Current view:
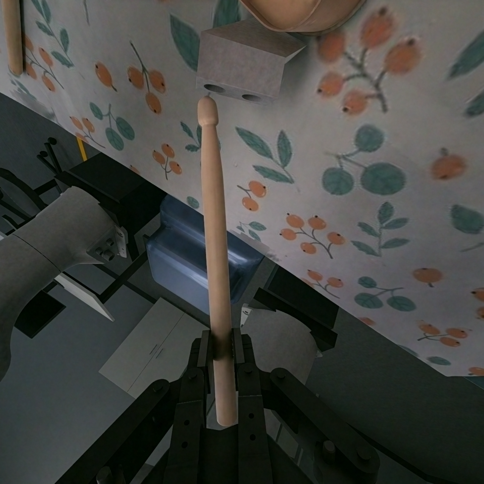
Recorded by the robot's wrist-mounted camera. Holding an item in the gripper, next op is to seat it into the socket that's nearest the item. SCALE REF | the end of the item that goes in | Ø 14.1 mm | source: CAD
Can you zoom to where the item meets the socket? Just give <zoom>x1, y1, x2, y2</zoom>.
<zoom>150, 60, 270, 180</zoom>
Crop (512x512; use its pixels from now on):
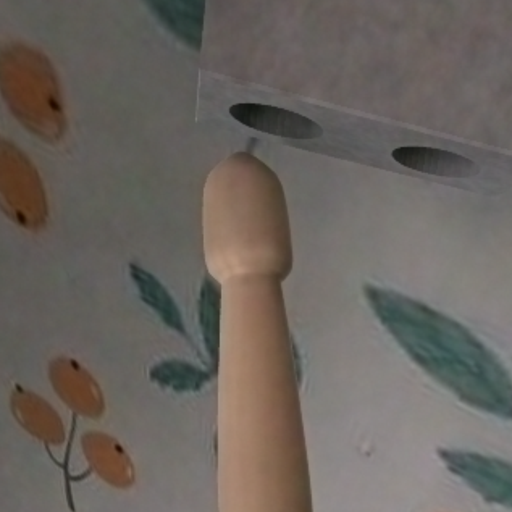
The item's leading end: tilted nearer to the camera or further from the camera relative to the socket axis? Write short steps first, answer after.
If it were straight, the item would be seen about 77° from end-on
It's seen about 64° from end-on
Its rear end leans 77 - 64 = 13° nearer to the camera, so its leading end points further from the camera
So: Further
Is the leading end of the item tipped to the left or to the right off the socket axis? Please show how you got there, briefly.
Leading end at [241, 155]
30 mm back along its center line: [253, 352]
If it were straight, that would be at [219, 357]
The difference has a component of 33.1 px to the right
At about 6.23 px/mm, that's 33.1 / 6.23 = 5.3 mm
Its rear end leans asin(5.3 / 30) = 10° that way, so its leading end points to the left
So: Left
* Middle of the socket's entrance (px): [276, 121]
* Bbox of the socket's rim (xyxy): [229, 103, 323, 139]
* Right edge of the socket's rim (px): [323, 133]
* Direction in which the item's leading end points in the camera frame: [-0.05, -0.99, -0.11]
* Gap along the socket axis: 5.6 mm
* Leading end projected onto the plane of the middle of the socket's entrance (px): [245, 115]
